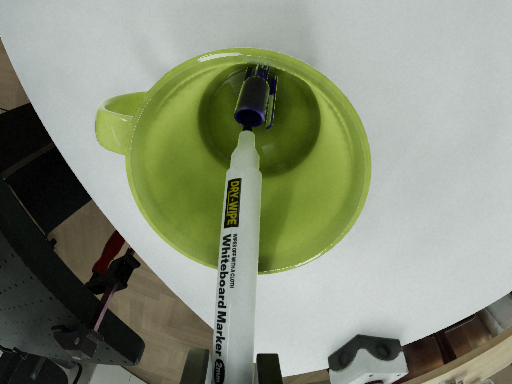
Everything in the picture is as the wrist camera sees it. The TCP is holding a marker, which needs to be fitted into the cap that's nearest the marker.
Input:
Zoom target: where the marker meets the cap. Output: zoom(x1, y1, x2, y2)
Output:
zoom(210, 90, 310, 190)
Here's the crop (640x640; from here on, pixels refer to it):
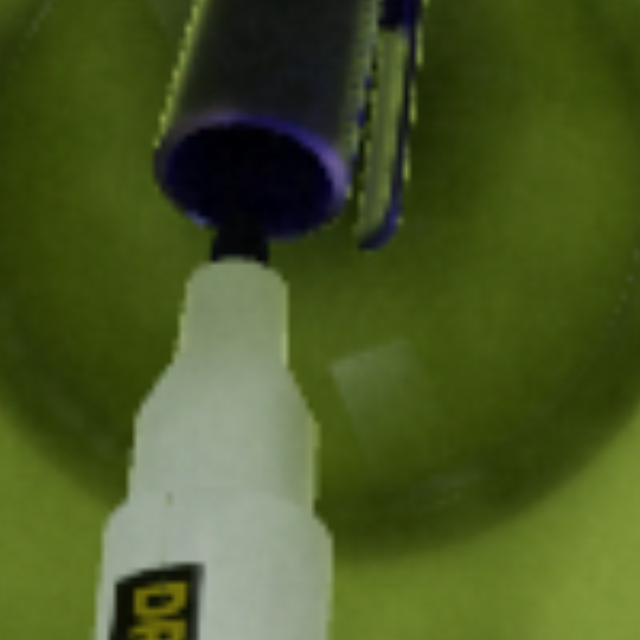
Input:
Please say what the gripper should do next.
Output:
Tilt the marker's tail end 6° left, pivoting on its leading end. Then guide it straight in.
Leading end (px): x=243, y=211
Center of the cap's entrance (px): x=249, y=181
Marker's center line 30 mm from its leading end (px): x=216, y=562
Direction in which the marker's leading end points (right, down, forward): [0.04, -0.91, 0.42]
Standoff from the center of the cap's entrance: 4 mm
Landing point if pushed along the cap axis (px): x=252, y=167
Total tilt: 6°
